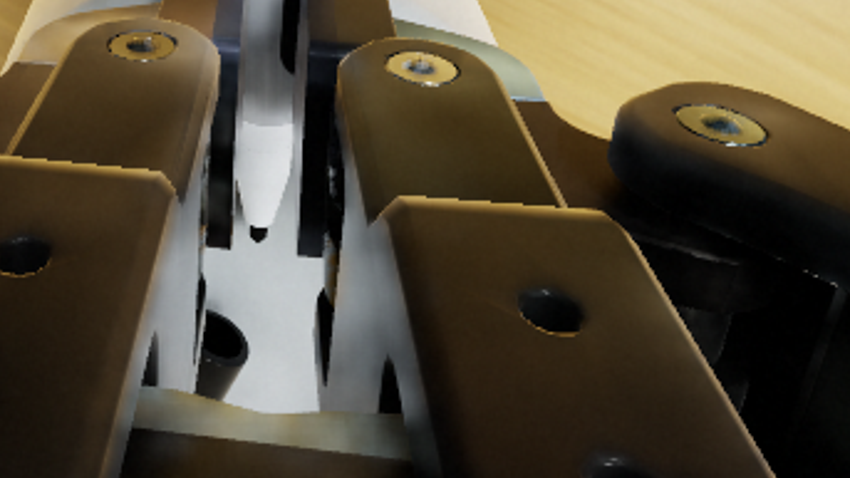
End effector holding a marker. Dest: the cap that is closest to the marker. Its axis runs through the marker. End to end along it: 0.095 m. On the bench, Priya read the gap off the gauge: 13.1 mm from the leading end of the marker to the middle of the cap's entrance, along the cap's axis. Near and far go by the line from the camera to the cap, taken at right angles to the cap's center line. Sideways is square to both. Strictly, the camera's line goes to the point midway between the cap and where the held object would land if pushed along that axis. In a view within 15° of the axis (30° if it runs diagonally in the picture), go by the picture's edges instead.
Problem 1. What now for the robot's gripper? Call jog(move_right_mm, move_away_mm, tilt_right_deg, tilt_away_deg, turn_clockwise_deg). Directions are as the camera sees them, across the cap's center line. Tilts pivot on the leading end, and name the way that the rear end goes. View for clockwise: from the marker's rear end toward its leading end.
jog(1.2, -3.4, 20, 11, 0)
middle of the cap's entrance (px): (216, 335)
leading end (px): (257, 244)
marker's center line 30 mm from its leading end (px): (270, 42)
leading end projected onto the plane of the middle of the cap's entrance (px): (216, 317)
